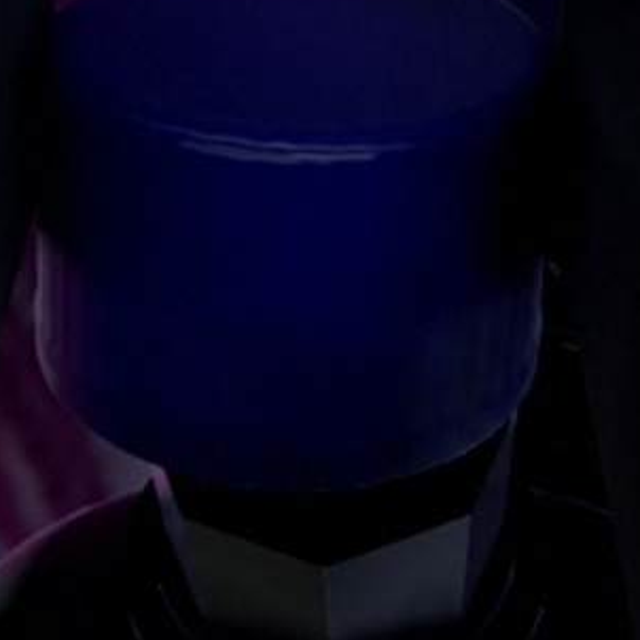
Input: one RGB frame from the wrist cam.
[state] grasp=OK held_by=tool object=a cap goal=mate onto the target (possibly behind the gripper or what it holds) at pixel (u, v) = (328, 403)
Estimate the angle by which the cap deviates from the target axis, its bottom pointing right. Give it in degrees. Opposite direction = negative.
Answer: -5.0
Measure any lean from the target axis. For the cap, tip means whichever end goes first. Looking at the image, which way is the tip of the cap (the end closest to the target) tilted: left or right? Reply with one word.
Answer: left
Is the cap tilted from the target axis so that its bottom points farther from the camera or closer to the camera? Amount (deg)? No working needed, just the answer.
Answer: Closer, 16.0 degrees
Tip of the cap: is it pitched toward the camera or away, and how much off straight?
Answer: Toward, 16.0°
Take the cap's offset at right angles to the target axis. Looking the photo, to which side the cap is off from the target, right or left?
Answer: Left
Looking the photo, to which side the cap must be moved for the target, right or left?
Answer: Right
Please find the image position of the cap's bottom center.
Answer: [287, 334]
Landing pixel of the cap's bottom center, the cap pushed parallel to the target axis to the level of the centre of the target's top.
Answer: [293, 410]
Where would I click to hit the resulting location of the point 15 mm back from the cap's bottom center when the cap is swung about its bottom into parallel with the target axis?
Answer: [273, 144]
